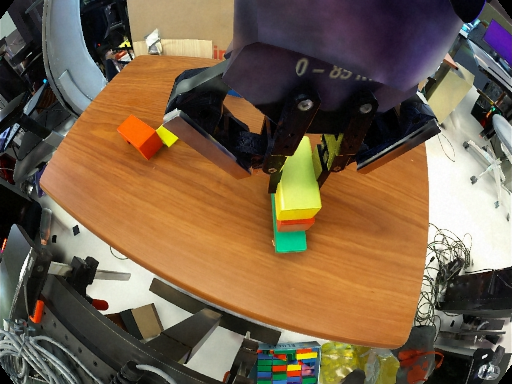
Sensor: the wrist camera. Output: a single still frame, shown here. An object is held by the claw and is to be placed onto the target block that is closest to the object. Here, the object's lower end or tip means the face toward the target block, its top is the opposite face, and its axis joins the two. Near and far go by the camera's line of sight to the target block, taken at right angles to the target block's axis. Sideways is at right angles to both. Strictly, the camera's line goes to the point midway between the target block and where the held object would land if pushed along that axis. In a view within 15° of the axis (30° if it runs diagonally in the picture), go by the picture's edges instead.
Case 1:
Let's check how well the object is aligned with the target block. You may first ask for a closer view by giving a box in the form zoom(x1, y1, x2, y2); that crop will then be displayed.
zoom(210, 110, 360, 260)
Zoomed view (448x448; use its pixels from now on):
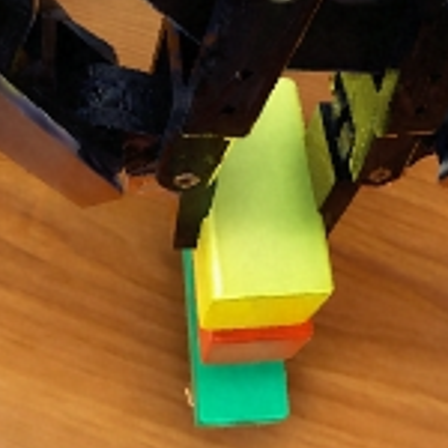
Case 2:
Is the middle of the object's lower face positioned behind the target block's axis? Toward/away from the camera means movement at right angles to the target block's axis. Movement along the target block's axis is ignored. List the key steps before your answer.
Lower end at [241, 225], target block at [252, 237]
Gap along the axis ≈ 1.6 mm
Pushed straight on, it lands at [240, 227]
Its miss has a component of 4.5 px away from the viewer
Scale that way ≈ 3.16 px/mm
Offset = 4.5 / 3.16 = 1.4 mm
=> Yes
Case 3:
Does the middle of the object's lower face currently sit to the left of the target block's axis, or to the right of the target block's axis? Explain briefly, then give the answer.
Lower end at [241, 225], target block at [252, 237]
Gap along the axis ≈ 1.6 mm
Pushed straight on, it lands at [240, 227]
Its miss has a component of 15.0 px to the left
Scale that way ≈ 3.51 px/mm
Offset = 15.0 / 3.51 = 4.3 mm
=> Left
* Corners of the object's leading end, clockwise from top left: [181, 135], [275, 133], [304, 325], [198, 332]
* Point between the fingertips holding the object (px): [245, 214]
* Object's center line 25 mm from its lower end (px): [256, 184]
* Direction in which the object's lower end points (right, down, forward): [0.00, 0.38, 0.93]
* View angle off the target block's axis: 26°
